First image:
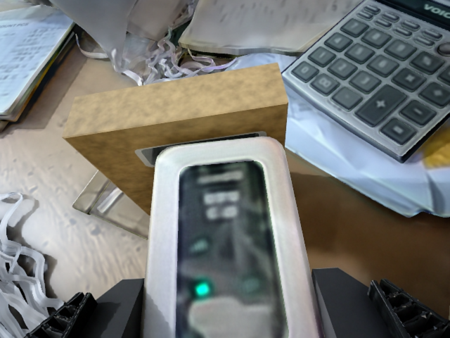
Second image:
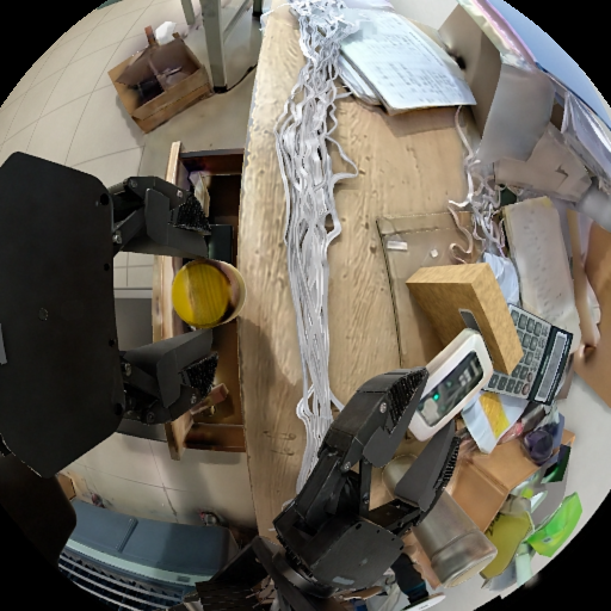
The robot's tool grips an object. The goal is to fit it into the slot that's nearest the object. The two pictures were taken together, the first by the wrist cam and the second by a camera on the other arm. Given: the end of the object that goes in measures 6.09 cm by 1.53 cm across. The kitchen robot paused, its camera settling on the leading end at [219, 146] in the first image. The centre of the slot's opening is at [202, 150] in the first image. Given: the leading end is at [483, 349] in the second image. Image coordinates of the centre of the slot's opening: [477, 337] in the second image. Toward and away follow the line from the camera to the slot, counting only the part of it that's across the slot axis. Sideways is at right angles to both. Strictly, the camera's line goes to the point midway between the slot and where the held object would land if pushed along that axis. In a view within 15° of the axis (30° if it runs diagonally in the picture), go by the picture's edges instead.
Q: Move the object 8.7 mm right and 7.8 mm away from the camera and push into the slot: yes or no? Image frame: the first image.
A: No. That move goes the wrong way. Tilt the object's back end 3° towards the camera, pivoting on its leading end. Move the object 8.7 mm left and 7.8 mm away from the camera. Then guide it straight in.
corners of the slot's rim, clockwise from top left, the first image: [139, 149], [260, 131], [261, 151], [152, 166]
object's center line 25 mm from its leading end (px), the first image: [221, 193]
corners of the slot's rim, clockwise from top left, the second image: [459, 310], [471, 312], [493, 362], [482, 357]
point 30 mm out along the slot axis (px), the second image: [458, 360]
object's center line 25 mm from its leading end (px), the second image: [466, 368]
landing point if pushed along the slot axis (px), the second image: [485, 346]
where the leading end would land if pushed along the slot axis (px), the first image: [218, 140]

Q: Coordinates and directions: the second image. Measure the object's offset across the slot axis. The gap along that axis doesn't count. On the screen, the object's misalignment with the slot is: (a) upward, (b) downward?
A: (b) downward

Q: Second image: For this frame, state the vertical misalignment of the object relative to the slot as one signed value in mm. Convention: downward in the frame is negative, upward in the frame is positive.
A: -11.5 mm
